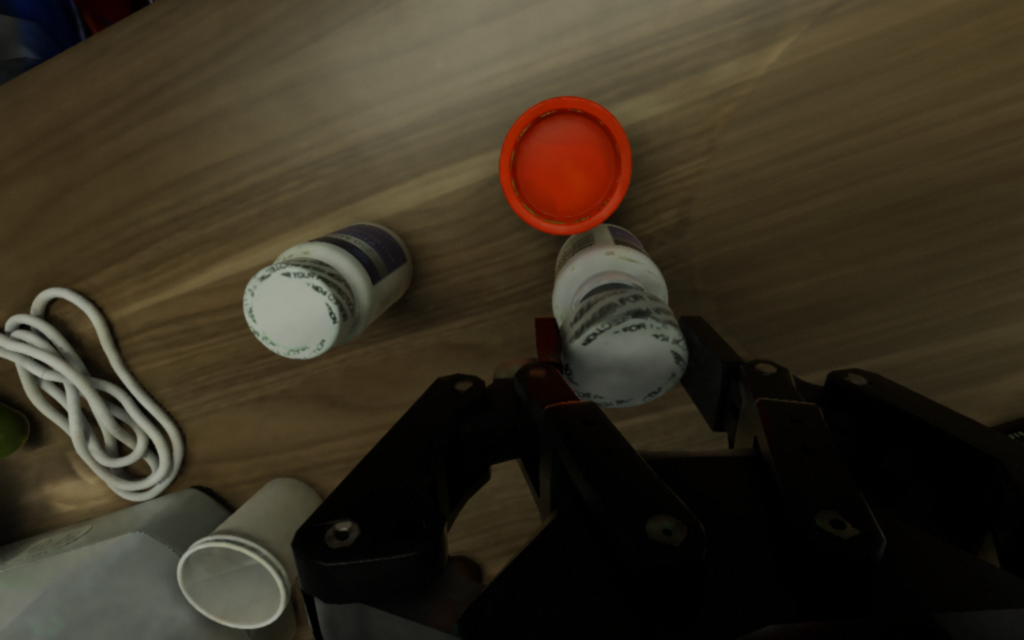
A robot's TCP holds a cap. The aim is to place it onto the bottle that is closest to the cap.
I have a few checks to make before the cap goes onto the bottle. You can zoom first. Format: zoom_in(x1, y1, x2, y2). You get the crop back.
zoom_in(530, 200, 740, 410)
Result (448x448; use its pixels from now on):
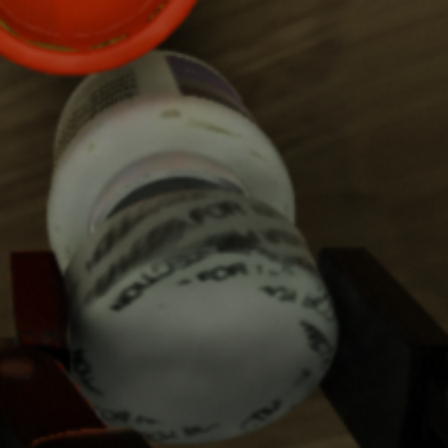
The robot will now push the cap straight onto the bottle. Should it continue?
Not yet. Swing the cap's tail end 21° towards the camera, pivoting on its leading end. Then slide it straight on.
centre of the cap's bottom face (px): (184, 283)
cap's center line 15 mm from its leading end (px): (201, 349)
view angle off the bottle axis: 20°
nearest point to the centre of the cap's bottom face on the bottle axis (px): (185, 284)
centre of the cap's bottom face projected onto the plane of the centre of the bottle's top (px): (177, 257)
